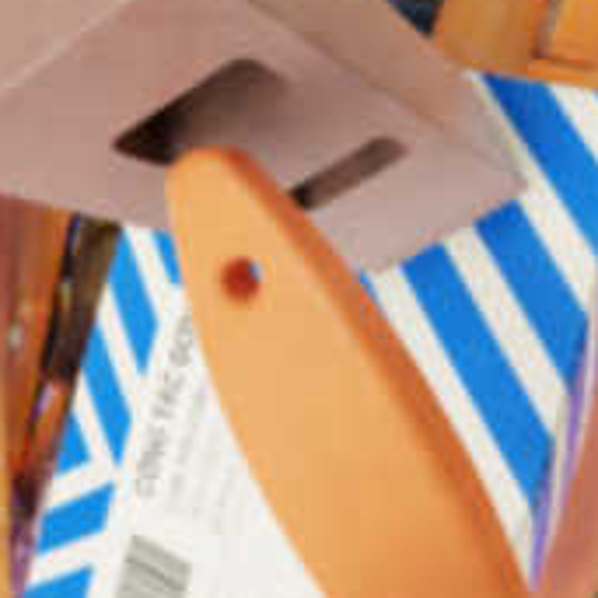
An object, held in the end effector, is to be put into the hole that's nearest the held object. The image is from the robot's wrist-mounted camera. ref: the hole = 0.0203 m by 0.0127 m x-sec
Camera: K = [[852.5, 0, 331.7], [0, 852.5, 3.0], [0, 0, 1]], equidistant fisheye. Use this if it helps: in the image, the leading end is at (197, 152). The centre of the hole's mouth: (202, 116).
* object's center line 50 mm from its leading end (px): (398, 535)
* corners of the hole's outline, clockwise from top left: (102, 147), (243, 53), (300, 85), (168, 169)
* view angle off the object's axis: 78 degrees
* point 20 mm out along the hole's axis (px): (262, 274)
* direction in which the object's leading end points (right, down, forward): [-0.46, -0.84, 0.29]
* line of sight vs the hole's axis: 62 degrees
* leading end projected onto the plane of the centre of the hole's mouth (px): (190, 132)
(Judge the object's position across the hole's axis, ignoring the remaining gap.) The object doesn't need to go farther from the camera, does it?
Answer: No, it doesn't.
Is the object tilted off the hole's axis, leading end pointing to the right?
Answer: no
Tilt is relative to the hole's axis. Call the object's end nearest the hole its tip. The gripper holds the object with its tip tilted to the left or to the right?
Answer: The tip is tilted to the left.
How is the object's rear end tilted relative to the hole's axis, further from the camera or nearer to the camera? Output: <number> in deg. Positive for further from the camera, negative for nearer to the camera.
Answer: 14
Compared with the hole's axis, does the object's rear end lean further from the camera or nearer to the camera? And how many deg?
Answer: further, 14 degrees
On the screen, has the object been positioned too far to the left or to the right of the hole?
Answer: It has been positioned too far to the left.
